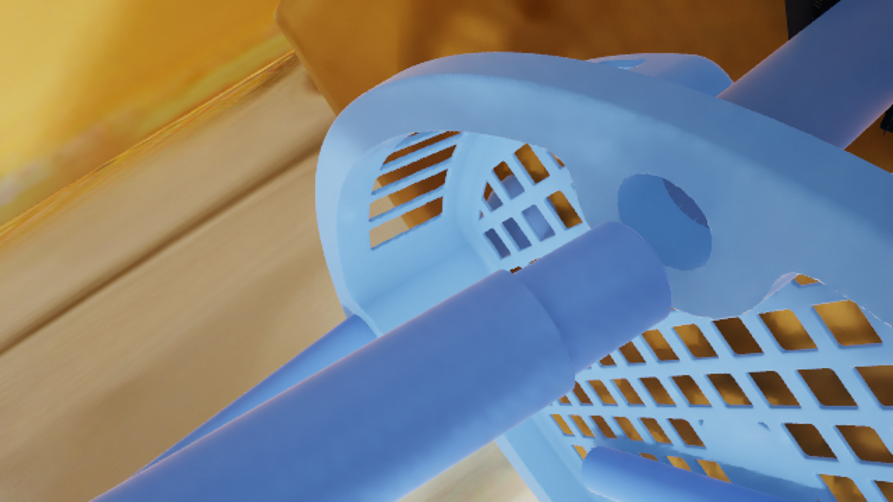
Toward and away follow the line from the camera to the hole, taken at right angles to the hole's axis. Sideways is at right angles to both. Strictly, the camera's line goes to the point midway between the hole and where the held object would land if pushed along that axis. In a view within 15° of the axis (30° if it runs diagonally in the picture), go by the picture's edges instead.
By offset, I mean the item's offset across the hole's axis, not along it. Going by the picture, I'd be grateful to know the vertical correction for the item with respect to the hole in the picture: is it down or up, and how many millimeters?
Up, 2.8 mm

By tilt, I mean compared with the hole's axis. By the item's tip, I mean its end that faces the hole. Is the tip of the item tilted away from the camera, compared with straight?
No

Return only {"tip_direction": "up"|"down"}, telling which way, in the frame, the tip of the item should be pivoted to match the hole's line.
{"tip_direction": "up"}

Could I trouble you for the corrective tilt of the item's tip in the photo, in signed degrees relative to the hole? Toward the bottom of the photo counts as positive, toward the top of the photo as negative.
-9°
